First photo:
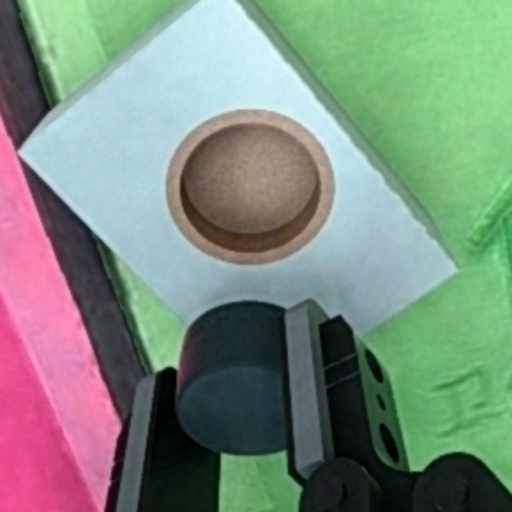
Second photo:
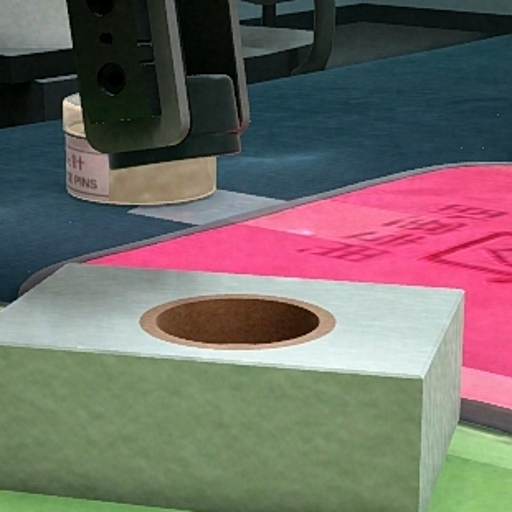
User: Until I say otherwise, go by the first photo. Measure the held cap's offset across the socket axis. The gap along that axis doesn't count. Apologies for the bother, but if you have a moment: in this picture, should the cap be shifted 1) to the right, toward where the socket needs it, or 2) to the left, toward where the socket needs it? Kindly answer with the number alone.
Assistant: 1
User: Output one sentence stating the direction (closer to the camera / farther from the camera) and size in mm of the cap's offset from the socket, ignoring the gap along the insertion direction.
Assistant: The cap is 23.6 mm farther from the camera.
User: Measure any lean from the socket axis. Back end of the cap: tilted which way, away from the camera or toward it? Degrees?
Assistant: Away from the camera, 14°
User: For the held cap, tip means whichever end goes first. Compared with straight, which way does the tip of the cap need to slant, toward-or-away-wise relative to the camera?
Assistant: Away from the camera
